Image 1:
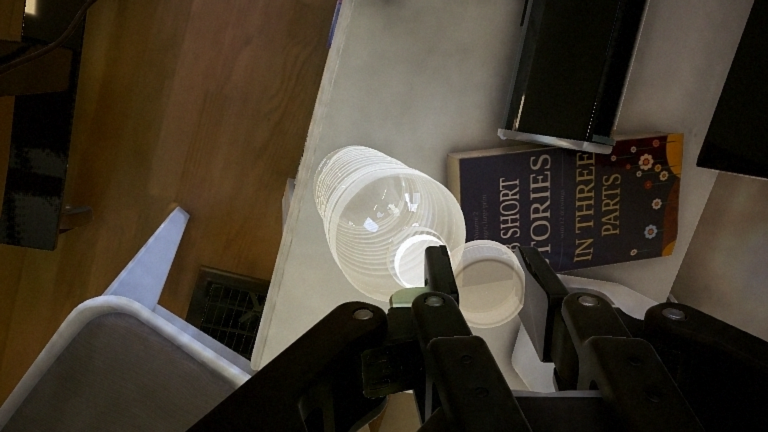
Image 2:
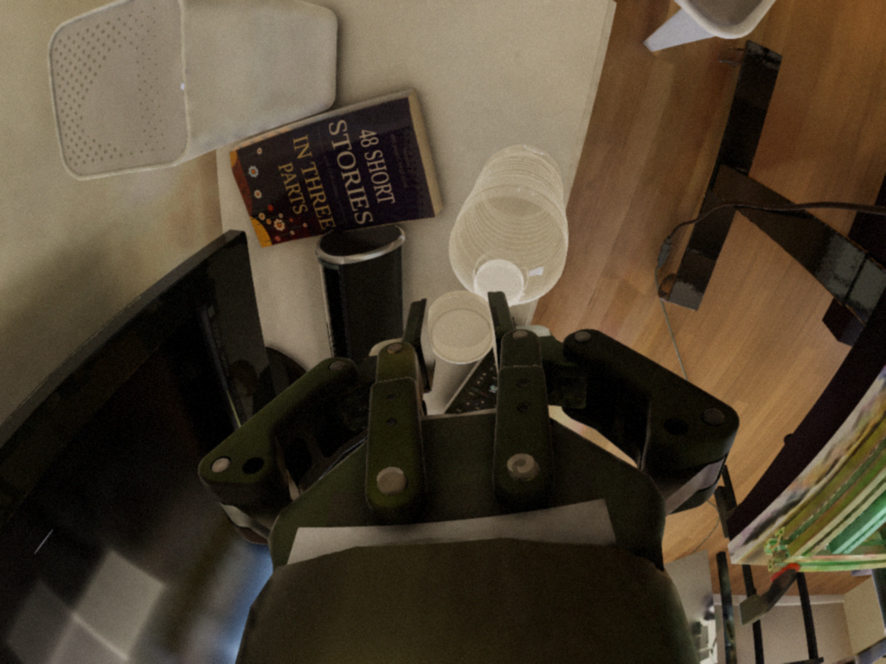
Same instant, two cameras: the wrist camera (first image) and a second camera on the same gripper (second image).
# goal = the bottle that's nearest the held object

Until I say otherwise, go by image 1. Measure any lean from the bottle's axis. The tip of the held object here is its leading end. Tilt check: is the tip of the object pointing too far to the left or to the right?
right
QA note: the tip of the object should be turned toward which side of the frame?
Left
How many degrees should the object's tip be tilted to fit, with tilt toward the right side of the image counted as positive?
-12°
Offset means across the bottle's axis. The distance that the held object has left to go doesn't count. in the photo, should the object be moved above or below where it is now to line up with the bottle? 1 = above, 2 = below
2
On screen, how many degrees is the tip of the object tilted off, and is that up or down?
5°, up
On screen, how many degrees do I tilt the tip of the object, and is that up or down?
5°, down
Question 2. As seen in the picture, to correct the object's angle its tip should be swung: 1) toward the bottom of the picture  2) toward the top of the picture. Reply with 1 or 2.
1
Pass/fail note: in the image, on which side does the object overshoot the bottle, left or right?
Right
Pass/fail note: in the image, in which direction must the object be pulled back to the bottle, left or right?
Left
